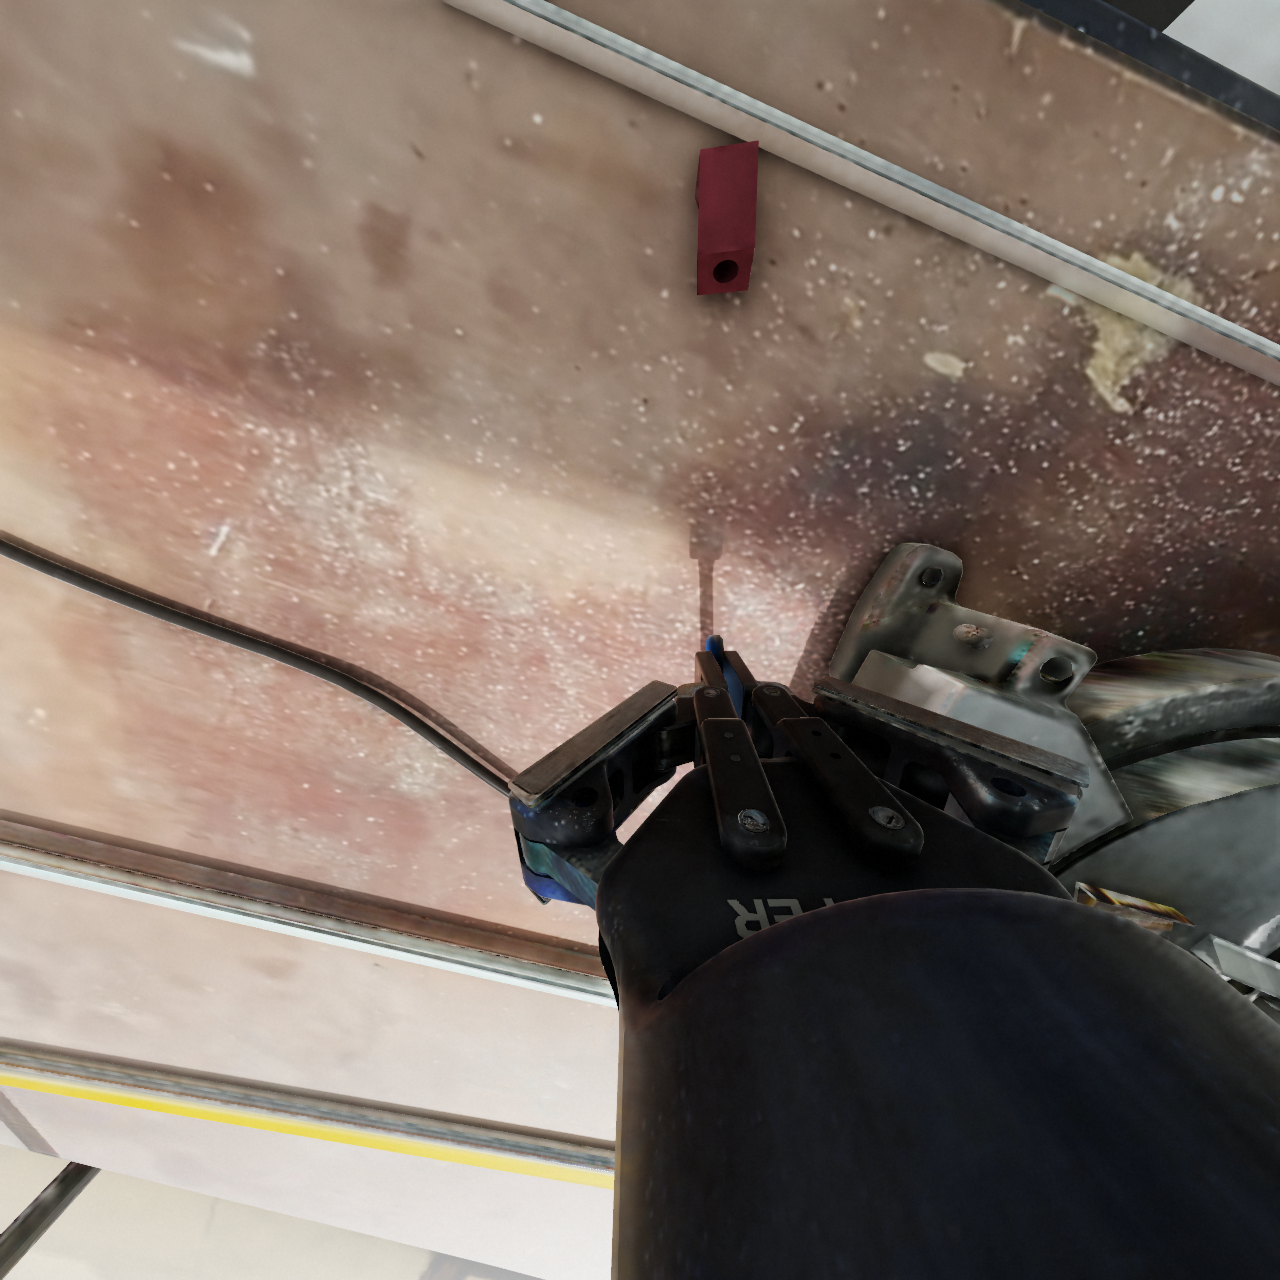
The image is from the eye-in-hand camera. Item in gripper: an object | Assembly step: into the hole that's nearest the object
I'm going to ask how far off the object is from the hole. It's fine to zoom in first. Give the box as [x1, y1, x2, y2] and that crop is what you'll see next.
[480, 250, 1010, 780]
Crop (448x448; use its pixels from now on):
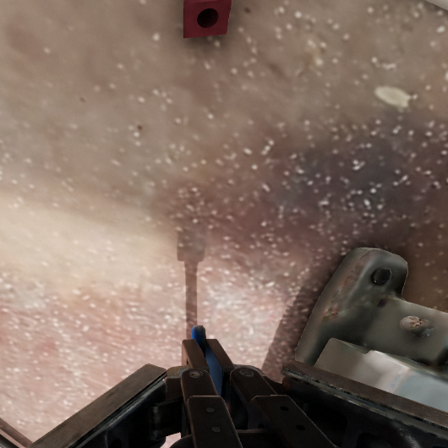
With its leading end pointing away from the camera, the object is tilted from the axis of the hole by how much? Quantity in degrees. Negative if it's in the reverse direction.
+6
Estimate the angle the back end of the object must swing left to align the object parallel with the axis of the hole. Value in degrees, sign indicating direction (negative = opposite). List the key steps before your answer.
Leading end at [198, 325]
10 mm back along its center line: [198, 344]
If it were straight, that would be at [197, 344]
The difference has a component of 1.2 px right
At about 1.91 px/mm, that's 1.2 / 1.91 = 0.6 mm
Its back end leans asin(0.6 / 10) = 3° that way, so its leading end points left
Answer: +3
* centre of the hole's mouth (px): [207, 18]
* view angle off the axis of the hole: 49 degrees
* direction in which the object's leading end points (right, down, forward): [-0.02, -1.00, 0.06]
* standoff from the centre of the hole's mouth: 156.1 mm
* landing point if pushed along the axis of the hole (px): [207, 18]
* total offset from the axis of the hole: 0.1 mm
